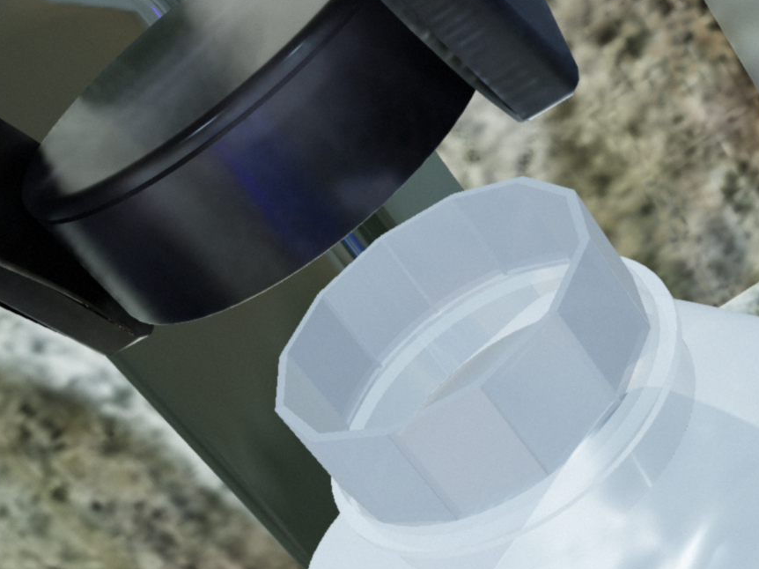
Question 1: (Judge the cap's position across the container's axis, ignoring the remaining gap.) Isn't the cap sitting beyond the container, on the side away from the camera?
No
